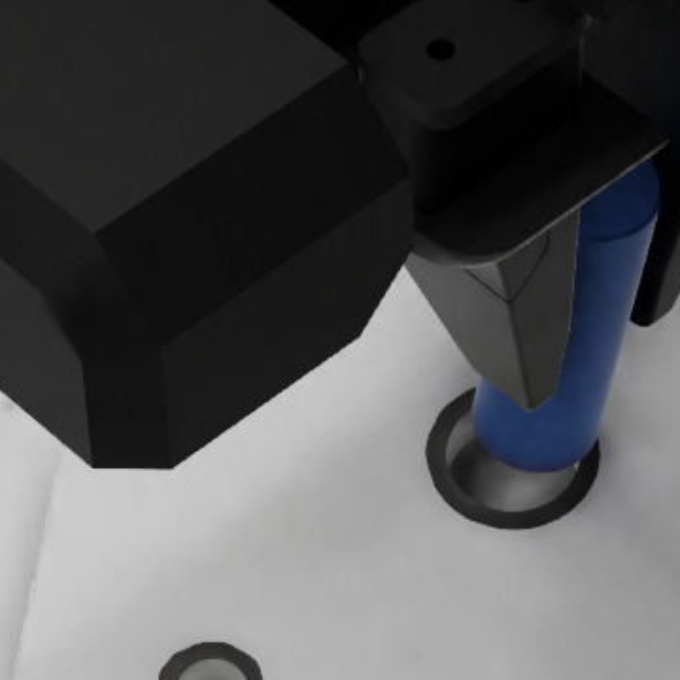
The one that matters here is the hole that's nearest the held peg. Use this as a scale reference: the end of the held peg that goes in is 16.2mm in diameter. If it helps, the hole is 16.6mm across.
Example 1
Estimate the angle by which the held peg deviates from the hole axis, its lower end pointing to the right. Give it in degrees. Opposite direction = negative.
-7
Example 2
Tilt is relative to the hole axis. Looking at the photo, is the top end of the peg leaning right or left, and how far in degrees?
Right, 7°
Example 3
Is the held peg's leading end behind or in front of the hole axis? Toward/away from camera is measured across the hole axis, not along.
behind
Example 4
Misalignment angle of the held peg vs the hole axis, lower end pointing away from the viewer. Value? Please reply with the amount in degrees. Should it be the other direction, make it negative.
-3
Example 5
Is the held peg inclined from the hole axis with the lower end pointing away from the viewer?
no
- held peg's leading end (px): (535, 421)
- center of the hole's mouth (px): (512, 453)
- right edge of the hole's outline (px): (580, 453)
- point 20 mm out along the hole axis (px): (513, 370)
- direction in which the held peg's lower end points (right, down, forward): [-0.11, 0.51, 0.85]
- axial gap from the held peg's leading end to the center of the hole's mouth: 2.1 mm
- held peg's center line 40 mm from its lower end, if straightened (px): (537, 249)
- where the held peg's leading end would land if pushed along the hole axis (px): (534, 429)
